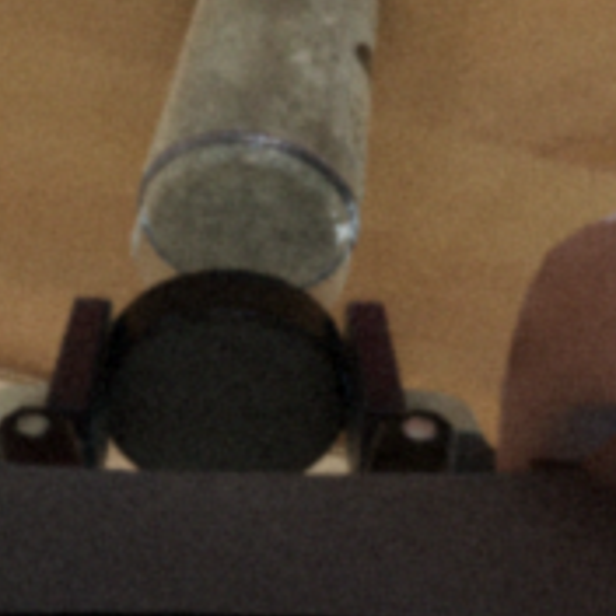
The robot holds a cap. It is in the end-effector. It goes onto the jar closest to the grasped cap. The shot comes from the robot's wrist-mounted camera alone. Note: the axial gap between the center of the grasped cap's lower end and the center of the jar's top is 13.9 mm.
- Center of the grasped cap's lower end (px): x=224, y=365
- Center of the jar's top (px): x=238, y=263
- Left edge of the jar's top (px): x=131, y=242
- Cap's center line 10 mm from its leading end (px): x=224, y=401
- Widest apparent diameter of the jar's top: 218 px
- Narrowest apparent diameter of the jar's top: 147 px
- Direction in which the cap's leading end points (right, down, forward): [-0.02, -0.49, 0.87]
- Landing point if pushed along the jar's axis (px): x=235, y=308
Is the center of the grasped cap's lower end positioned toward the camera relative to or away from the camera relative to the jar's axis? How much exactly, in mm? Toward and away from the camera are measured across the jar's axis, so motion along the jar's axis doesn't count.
Away, 12.8 mm
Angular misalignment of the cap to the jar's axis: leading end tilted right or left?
Left
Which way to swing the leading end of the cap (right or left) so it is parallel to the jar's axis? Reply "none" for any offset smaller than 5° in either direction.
Right
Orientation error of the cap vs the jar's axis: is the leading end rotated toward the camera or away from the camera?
Away
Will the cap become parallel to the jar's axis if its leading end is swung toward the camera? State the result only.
Yes
